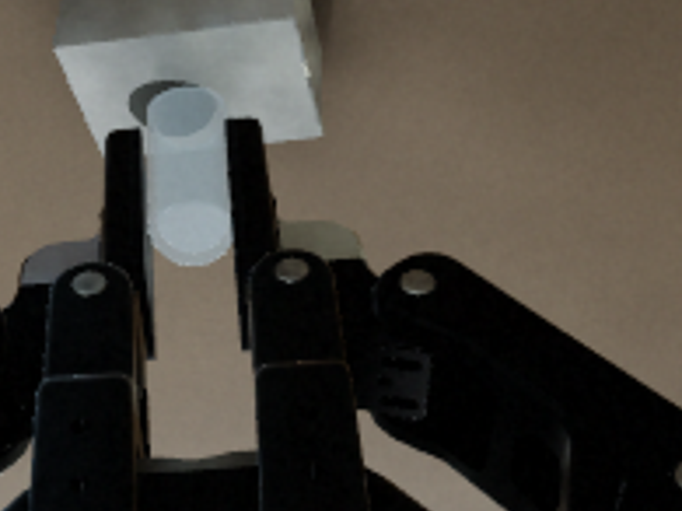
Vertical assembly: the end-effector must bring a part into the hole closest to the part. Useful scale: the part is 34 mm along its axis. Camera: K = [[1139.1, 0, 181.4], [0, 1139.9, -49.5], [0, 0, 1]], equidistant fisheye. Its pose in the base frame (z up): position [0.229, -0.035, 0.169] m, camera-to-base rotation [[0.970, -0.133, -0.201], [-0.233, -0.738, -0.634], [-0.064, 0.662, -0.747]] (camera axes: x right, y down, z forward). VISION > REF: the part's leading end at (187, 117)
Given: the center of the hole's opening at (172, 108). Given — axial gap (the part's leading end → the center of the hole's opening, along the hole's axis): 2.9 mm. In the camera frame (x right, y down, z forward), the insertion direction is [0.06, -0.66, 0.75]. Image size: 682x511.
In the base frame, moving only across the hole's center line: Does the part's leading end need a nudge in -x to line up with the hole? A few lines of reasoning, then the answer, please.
Move right ≈ -3.1 mm, along [0.96, -0.29, 0.00]
Move away from the camera ≈ 1.1 mm, along [-0.29, -0.96, 0.00]
x: -3.1 × 0.96 + 1.1 × -0.29 = -3.3 mm
=> yes

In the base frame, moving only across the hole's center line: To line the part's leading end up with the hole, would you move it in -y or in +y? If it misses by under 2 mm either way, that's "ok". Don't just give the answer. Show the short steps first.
Move right ≈ -3.1 mm, along [0.96, -0.29, 0.00]
Move away from the camera ≈ 1.1 mm, along [-0.29, -0.96, 0.00]
y: -3.1 × -0.29 + 1.1 × -0.96 = -0.2 mm
=> ok

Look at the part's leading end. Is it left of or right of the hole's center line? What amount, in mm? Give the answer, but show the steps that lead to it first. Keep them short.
Leading end at (187, 117), hole at (172, 108)
Gap along the axis ≈ 2.9 mm
Pushed straight in, it lands at (188, 106)
Its miss has a component of 16.1 px right
Scale that way ≈ 5.13 px/mm
Offset = 16.1 / 5.13 = 3.1 mm
=> right, 3.1 mm

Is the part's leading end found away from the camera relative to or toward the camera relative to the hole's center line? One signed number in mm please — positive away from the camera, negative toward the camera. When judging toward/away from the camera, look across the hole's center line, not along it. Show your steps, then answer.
Leading end at (187, 117), hole at (172, 108)
Gap along the axis ≈ 2.9 mm
Pushed straight in, it lands at (188, 106)
Its miss has a component of 3.6 px toward the camera
Scale that way ≈ 3.33 px/mm
Offset = 3.6 / 3.33 = 1.1 mm
=> -1.1

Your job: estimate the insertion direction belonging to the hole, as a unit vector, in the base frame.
[0.00, 0.00, -1.00]

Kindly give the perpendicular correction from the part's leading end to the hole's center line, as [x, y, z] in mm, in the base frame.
[-3.3, -0.1, 0.0]

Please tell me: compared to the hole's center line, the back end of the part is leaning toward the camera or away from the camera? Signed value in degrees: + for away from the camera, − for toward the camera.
-14

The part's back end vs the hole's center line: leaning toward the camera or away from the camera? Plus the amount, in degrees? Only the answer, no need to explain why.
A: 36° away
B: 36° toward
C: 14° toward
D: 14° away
C

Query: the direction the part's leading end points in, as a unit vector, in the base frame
[-0.14, -0.22, -0.97]

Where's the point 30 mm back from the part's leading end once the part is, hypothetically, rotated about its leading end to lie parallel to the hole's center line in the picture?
(177, 247)
